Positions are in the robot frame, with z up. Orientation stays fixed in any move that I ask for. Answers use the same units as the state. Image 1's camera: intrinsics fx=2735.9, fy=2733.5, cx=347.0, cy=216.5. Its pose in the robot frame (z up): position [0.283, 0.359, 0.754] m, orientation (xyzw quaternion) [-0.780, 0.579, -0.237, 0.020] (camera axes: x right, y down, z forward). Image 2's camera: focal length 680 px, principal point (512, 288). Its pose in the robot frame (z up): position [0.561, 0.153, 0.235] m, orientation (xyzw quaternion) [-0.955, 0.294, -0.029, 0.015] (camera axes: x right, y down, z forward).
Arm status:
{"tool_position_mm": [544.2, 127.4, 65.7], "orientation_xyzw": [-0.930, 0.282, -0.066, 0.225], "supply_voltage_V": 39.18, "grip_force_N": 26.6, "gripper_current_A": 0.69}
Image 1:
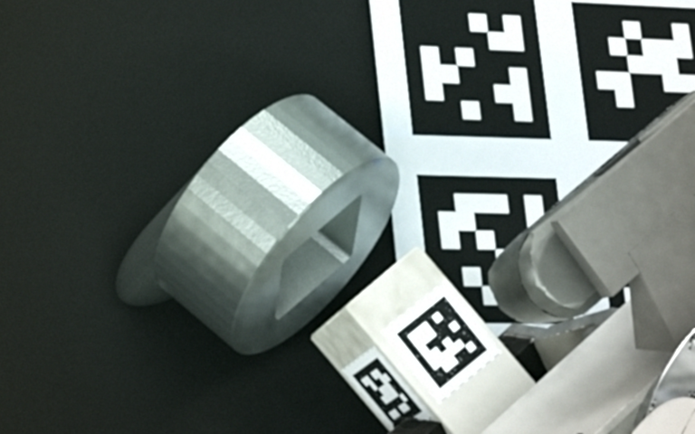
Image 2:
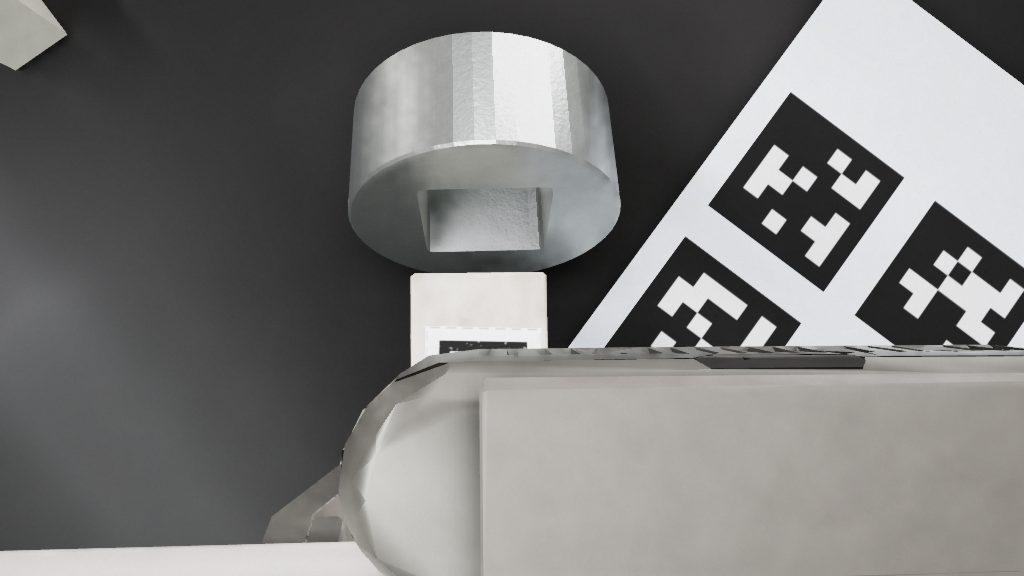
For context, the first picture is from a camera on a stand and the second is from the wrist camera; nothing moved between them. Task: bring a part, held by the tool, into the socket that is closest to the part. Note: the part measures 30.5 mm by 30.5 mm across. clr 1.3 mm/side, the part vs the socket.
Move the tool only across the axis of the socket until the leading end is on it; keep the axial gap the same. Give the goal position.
[544.9, 124.3, 59.8]
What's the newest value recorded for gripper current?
0.69 A
